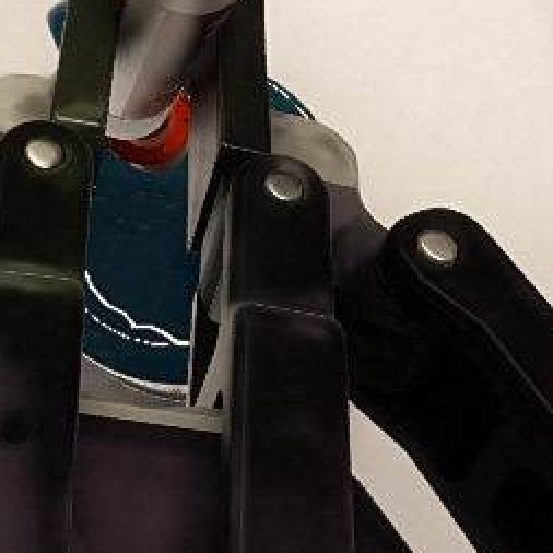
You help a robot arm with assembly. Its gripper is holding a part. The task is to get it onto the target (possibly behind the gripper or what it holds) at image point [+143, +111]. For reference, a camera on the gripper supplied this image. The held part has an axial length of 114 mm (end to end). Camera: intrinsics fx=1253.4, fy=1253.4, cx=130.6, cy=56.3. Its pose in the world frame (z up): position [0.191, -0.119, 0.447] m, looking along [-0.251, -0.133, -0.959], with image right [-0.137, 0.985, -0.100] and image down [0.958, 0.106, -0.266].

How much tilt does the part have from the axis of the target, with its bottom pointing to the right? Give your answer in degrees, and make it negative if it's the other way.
-12
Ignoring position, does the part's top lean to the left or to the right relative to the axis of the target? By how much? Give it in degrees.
12° right
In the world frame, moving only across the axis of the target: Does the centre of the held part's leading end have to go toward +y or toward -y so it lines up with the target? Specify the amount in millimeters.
3.7 mm +y
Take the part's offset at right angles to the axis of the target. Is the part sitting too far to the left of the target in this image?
Yes
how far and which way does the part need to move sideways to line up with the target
3.3 mm right
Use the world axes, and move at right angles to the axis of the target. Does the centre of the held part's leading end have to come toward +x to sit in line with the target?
yes
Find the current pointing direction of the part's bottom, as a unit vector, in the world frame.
[0.02, -0.20, -0.98]
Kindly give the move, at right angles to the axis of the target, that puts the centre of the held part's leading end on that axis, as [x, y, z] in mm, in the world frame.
[2.7, 3.7, 0.0]
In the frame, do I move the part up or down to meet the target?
down
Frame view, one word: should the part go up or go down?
down
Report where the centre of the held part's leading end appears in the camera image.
(125, 93)
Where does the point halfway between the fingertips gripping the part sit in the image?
(158, 13)
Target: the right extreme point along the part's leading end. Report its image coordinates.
(172, 94)
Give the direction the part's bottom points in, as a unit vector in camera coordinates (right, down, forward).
[-0.10, 0.25, 0.96]
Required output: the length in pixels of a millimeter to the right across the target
5.2
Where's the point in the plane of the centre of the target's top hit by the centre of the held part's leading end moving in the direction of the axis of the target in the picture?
(126, 95)
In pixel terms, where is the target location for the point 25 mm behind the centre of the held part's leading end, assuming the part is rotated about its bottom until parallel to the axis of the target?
(110, 58)
